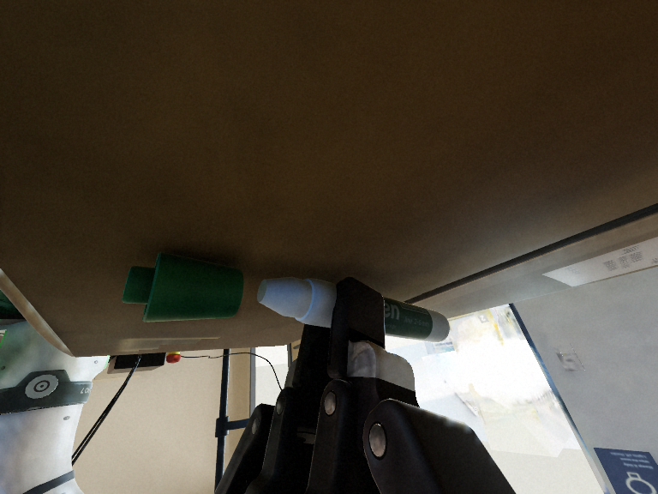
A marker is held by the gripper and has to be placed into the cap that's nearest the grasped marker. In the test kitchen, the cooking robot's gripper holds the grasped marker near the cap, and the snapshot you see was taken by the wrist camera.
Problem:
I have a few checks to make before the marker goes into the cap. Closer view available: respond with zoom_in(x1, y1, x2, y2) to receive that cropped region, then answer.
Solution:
zoom_in(190, 200, 370, 380)
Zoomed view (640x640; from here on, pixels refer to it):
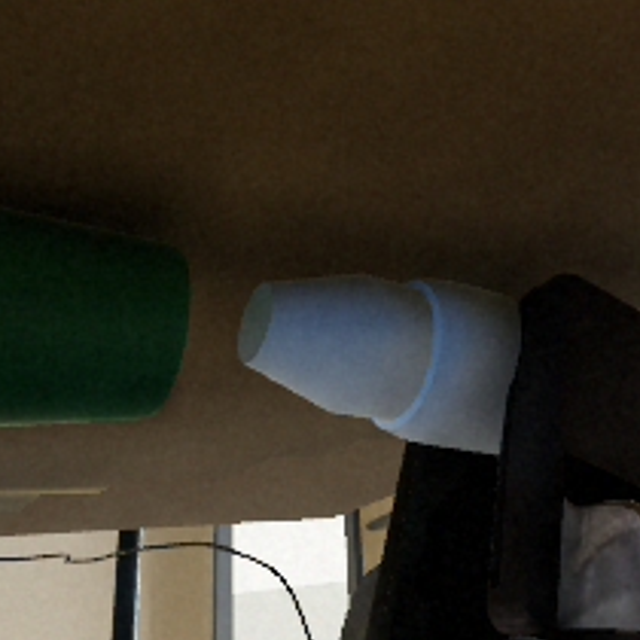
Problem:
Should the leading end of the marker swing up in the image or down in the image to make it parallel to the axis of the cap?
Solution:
down
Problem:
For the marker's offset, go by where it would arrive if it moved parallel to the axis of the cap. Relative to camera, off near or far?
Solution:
Near
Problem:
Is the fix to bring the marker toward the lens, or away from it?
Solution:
Away from the lens, 2.5 mm.
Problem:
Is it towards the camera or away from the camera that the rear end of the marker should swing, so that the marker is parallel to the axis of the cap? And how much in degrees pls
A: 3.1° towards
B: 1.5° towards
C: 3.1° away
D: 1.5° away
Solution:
C
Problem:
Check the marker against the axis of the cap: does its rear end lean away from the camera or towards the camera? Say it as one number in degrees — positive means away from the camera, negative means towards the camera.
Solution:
-3.1
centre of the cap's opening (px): x=159, y=329
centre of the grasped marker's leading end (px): x=254, y=322
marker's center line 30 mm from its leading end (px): x=498, y=373
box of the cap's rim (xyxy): [132, 251, 188, 409]
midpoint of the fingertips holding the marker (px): x=551, y=340
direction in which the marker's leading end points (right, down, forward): [-0.80, -0.30, -0.53]
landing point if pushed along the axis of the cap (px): x=170, y=314
